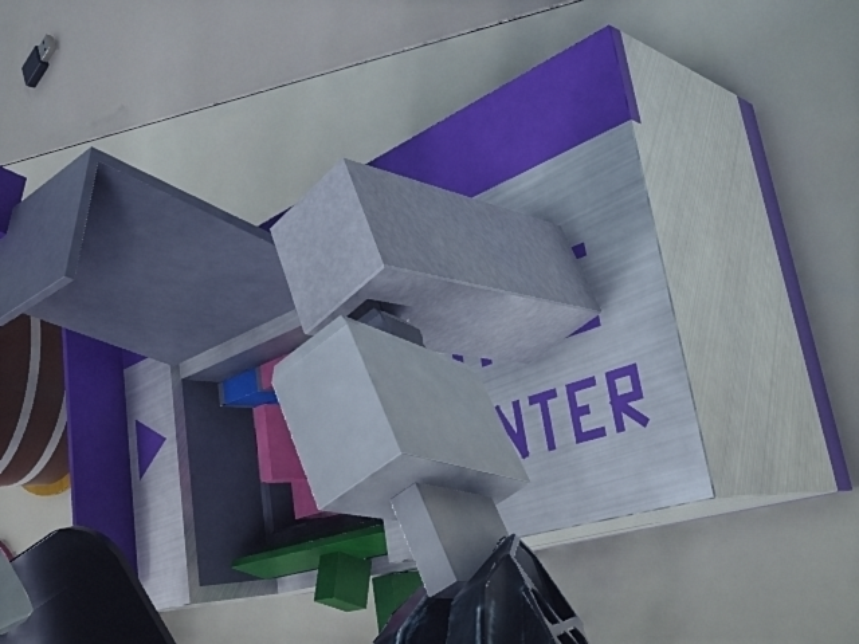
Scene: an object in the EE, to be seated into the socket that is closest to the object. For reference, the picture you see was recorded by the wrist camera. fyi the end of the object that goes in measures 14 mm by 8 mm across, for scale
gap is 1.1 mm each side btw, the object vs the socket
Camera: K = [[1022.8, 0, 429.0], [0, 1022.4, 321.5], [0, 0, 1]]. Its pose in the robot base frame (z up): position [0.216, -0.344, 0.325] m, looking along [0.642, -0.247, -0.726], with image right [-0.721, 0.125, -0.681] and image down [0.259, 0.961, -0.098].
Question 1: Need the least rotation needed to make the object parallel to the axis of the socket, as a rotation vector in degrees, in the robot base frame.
[-1, 0, -5]
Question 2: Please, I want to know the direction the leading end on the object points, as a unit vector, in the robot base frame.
[0.37, -0.93, -0.01]
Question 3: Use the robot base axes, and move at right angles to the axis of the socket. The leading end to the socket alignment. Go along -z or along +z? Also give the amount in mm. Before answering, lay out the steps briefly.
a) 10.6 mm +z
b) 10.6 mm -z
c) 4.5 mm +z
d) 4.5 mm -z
Move right ≈ 0.1 mm, along [-0.74, -0.22, -0.64]
Move farther from the camera ≈ 5.7 mm, along [0.61, 0.19, -0.77]
z: 0.1 × -0.64 + 5.7 × -0.77 = -4.5 mm
Final answer: d
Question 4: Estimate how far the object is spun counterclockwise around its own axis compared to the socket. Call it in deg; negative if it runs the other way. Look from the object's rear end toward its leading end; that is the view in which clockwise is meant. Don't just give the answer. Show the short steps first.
Across its leading end, its midline runs from [368, 329] to [392, 311]
Matched to the socket, that would run from [370, 330] to [390, 310]
So it's rolled about 11° clockwise
Final answer: -11
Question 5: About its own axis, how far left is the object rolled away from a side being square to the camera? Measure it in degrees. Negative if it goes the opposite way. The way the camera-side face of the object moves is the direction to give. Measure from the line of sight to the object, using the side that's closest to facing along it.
25
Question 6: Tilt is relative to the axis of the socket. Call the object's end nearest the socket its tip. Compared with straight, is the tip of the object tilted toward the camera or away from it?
The tip is tilted 3° away from the camera.
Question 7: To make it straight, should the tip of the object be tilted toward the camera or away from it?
The tip should be tilted 3° toward the camera.
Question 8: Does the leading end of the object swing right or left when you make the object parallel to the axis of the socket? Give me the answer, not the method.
right
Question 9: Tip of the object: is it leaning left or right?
Left.
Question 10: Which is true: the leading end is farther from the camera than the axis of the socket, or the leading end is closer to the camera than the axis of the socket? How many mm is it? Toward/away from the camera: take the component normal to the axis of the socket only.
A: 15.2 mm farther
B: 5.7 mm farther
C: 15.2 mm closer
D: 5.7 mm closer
D
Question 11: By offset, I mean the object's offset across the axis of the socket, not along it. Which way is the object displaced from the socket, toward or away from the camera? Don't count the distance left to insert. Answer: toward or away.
toward
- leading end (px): [380, 320]
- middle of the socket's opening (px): [379, 316]
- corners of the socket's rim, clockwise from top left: [335, 325], [367, 298], [421, 308], [390, 333]
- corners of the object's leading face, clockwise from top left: [349, 322], [374, 303], [409, 318], [386, 336]
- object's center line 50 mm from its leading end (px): [479, 545]
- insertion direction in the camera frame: [-0.33, -0.84, 0.42]
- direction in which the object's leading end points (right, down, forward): [-0.38, -0.80, 0.47]
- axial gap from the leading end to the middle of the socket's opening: 3.7 mm
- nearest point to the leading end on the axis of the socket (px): [385, 331]
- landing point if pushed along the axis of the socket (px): [374, 305]
